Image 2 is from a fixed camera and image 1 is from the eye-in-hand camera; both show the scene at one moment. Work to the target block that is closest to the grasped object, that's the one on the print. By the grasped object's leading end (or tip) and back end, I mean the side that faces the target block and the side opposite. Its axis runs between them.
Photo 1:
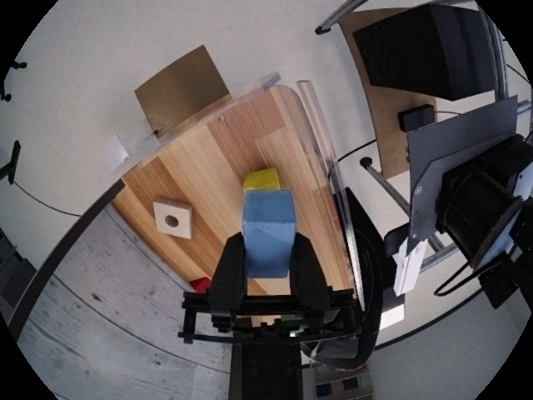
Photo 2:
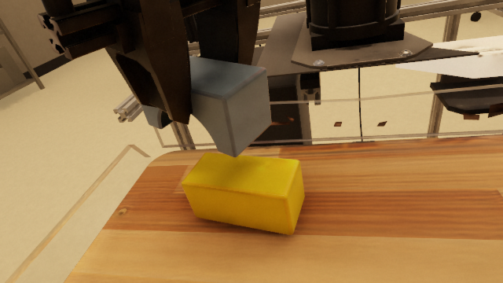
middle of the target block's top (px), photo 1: [268, 214]
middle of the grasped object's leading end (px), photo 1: [267, 223]
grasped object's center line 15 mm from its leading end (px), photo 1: [268, 238]
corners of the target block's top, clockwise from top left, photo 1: [241, 188], [277, 180], [290, 235], [260, 241]
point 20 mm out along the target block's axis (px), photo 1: [268, 229]
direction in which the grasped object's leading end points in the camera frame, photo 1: [-0.01, -0.62, 0.78]
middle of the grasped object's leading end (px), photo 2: [207, 125]
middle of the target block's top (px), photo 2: [239, 170]
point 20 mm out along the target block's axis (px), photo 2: [230, 140]
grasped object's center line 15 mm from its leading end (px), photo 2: [200, 99]
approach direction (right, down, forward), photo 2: [0.20, 0.82, 0.54]
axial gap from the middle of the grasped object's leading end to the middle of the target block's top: 27.0 mm
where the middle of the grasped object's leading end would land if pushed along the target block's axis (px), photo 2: [221, 166]
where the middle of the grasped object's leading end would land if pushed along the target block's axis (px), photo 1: [267, 202]

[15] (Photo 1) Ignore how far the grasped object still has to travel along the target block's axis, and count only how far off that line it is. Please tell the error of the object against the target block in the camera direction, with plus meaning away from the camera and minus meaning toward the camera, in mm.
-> -12.5 mm

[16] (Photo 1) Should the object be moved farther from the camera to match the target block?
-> Yes

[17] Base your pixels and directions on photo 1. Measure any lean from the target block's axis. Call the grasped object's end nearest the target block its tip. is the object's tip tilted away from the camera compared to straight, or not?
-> no

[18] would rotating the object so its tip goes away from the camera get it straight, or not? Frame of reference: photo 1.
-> yes

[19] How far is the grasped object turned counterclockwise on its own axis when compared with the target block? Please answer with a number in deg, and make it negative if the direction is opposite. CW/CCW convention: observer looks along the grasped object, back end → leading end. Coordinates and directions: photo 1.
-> -14.4

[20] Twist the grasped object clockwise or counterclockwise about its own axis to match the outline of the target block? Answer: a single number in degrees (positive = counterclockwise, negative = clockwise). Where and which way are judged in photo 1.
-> +14.4

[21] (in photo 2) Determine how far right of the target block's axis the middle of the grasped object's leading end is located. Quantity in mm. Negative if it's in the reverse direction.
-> -8.6

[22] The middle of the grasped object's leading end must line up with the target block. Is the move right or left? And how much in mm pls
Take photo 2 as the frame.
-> 8.6 mm right
